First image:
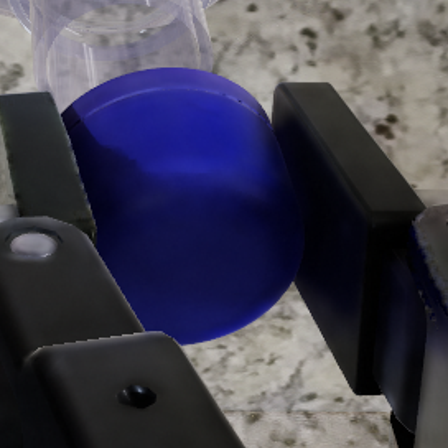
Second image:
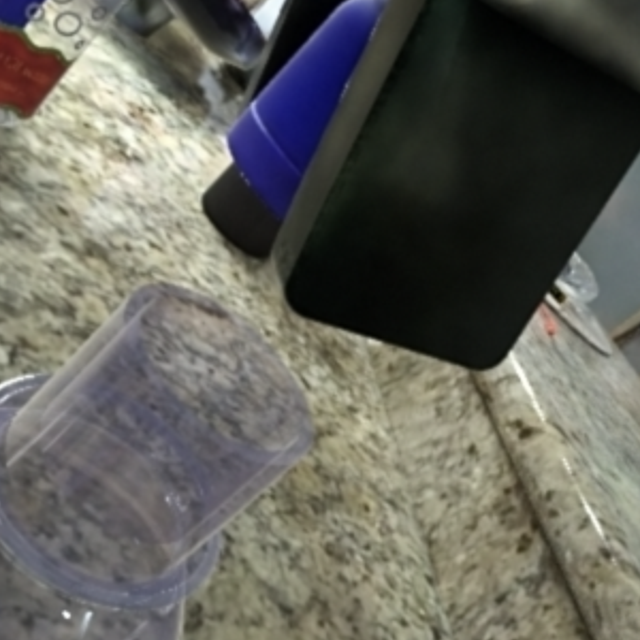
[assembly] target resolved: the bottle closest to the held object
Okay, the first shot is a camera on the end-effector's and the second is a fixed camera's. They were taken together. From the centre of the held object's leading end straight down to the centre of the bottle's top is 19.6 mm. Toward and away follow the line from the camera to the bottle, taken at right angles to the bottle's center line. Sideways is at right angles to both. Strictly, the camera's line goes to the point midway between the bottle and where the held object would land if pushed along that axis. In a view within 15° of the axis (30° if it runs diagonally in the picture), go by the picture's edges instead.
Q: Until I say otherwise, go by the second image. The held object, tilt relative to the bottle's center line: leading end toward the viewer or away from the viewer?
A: toward
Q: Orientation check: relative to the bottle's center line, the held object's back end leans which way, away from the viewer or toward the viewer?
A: away
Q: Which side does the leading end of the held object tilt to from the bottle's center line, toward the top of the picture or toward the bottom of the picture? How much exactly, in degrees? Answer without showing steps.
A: 3° down
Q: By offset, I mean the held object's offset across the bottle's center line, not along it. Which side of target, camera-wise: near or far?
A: Far.
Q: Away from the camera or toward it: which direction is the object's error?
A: Away from the camera.
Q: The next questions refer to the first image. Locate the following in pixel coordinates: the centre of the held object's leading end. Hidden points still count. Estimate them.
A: (155, 159)
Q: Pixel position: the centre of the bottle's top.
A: (122, 65)
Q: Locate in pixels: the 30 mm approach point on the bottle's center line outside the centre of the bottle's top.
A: (145, 220)
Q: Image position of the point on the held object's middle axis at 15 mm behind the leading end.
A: (178, 243)
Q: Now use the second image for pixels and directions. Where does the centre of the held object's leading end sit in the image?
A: (345, 236)
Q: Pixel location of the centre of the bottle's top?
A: (226, 370)
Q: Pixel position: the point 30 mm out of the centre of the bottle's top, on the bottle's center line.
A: (425, 178)
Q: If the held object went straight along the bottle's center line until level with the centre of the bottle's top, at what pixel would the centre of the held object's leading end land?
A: (223, 355)
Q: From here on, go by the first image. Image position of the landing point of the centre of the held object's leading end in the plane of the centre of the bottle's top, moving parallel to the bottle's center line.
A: (139, 63)
